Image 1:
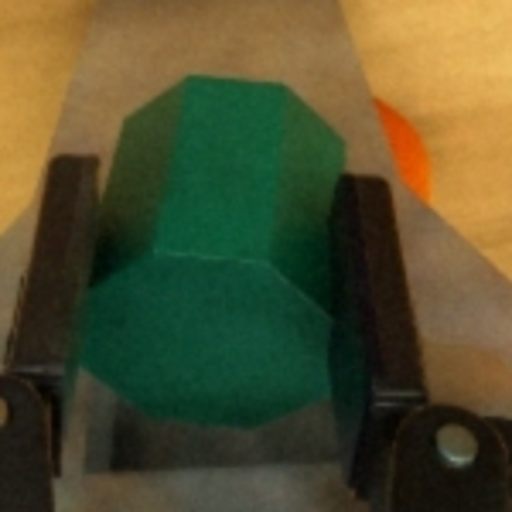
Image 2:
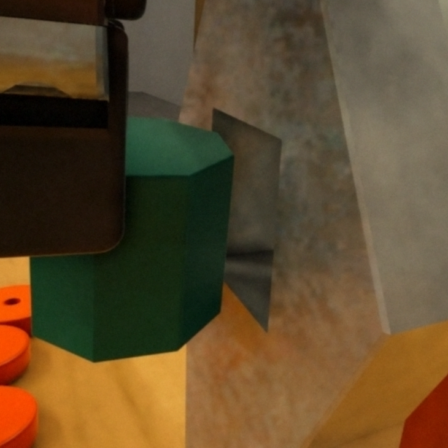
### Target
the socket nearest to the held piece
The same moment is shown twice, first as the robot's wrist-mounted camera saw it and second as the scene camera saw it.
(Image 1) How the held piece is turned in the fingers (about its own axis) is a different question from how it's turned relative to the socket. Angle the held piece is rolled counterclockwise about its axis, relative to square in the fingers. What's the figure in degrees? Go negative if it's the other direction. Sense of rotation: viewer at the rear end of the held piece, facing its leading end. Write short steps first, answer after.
Across its leading end, its midline runs from (159, 317) to (269, 330)
Square in the fingers, that would run from (159, 322) to (270, 325)
So it's rolled about 6° clockwise
=> -6
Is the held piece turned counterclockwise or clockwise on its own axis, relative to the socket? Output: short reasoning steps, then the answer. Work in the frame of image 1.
Across its leading end, its midline runs from (159, 317) to (269, 330)
Matched to the socket, that would run from (159, 322) to (270, 325)
So it's rolled about 6° clockwise
=> clockwise
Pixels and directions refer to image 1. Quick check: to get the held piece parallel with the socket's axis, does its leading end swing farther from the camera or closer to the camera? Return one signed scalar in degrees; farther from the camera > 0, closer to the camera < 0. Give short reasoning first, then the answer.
If it were straight, the held piece would be seen about 39° from end-on
It's seen about 38° from end-on
Its rear end leans 39 - 38 = 1° closer to the camera, so its leading end points farther from the camera
=> -1
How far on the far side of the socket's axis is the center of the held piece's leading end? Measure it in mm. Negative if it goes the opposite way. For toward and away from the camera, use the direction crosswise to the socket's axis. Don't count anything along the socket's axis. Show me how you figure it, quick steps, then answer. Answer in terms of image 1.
Image 1: leading end at (214, 324), socket at (215, 353)
Image 2: leading end at (220, 222), socket at (237, 209)
Let g be the gap along the axis, d the offset away from image 1's camera, and s the offset to the right in image 1
s ≈ 0.5 mm
In image 1 it looks 4.6 mm out along the axis: 0.61 g + 0.8 d = 4.6
In image 2 it looks 4.1 mm out along the axis: 0.93 g + 0.09 d + 0.35 s = 4.1
Solving: g = 4.0 mm, d = 2.7 mm
=> 2.7
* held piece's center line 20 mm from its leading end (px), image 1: (219, 241)
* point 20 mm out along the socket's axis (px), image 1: (204, 272)
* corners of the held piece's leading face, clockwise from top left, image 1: (175, 233), (277, 244), (261, 433), (140, 418)
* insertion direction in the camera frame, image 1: [0.09, 0.80, 0.59]
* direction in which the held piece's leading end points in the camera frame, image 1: [-0.03, 0.80, 0.59]
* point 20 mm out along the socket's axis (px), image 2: (147, 217)
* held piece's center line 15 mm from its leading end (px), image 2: (150, 226)
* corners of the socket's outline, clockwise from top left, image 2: (212, 107), (282, 139), (267, 334), (205, 259)
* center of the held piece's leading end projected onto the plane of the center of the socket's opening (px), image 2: (236, 220)
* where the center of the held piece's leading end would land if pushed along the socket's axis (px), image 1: (216, 339)
